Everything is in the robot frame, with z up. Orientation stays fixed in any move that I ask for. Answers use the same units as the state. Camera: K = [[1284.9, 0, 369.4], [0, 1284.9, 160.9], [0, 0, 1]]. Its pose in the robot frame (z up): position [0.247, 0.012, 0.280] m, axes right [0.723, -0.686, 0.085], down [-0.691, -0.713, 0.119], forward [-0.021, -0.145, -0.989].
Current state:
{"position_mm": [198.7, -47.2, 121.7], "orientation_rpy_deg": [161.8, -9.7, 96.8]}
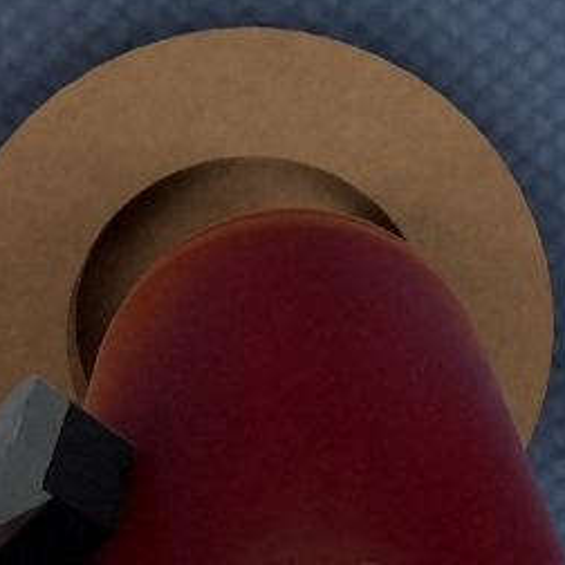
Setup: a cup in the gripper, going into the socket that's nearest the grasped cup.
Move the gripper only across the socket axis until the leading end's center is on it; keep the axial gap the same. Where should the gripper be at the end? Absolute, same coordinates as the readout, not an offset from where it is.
[193.2, -43.1, 121.7]

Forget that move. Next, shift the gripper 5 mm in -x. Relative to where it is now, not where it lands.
[-5.0, 0.0, 0.0]
